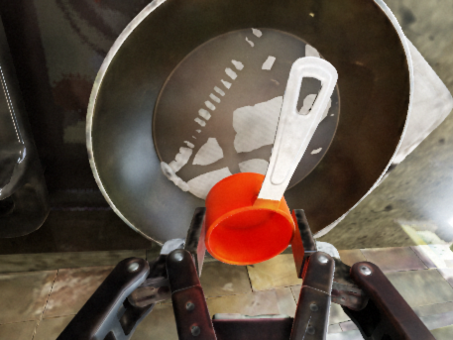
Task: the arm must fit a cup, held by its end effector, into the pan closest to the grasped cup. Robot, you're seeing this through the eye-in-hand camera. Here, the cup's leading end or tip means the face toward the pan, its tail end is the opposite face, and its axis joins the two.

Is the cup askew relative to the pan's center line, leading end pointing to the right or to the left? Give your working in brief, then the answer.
Leading end at (243, 201)
30 mm back along its center line: (250, 236)
If it were straight, that would be at (255, 235)
The difference has a component of 4.3 px to the left
At about 1.69 px/mm, that's 4.3 / 1.69 = 2.5 mm
Its tail end leans asin(2.5 / 30) = 5° that way, so its leading end points to the right
Answer: Right

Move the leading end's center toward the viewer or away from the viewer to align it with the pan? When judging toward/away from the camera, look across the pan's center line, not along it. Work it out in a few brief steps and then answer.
Leading end at (243, 201), pan at (266, 164)
Gap along the axis ≈ 7.3 mm
Pushed straight in, it lands at (241, 194)
Its miss has a component of 18.0 px away from the viewer
Scale that way ≈ 1.11 px/mm
Offset = 18.0 / 1.11 = 16.2 mm
Answer: Toward
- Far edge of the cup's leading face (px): (254, 223)
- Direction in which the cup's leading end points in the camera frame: [-0.16, -0.66, 0.74]
